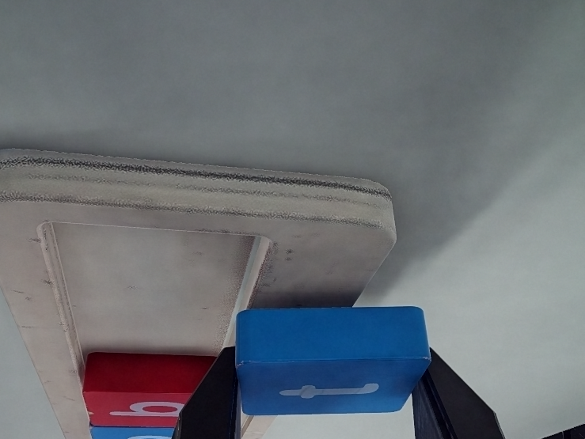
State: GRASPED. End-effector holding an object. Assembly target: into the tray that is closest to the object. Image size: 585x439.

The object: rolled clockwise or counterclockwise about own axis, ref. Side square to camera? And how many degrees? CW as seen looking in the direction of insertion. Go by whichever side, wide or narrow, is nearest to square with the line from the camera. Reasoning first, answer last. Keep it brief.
Across its leading end, its midline runs from [239, 343] to [408, 340]
Square to the camera, that would run from [240, 346] to [410, 337]
So it's rolled about 5° clockwise
Final answer: Clockwise, 5 deg
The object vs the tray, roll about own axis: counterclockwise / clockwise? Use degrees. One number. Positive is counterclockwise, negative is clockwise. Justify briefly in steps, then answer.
Across its leading end, its midline runs from [239, 343] to [408, 340]
Matched to the tray, that would run from [240, 338] to [405, 345]
So it's rolled about 10° counterclockwise
Final answer: 10
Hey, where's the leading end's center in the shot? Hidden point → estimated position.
[324, 341]
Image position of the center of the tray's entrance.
[154, 319]
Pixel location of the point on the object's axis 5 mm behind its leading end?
[326, 367]
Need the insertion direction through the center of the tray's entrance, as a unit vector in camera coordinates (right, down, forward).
[-0.03, -0.85, 0.52]
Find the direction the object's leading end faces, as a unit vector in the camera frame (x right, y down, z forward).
[-0.03, -0.85, 0.53]
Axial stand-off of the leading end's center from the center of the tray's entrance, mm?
4.9 mm
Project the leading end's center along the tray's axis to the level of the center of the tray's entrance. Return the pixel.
[322, 317]
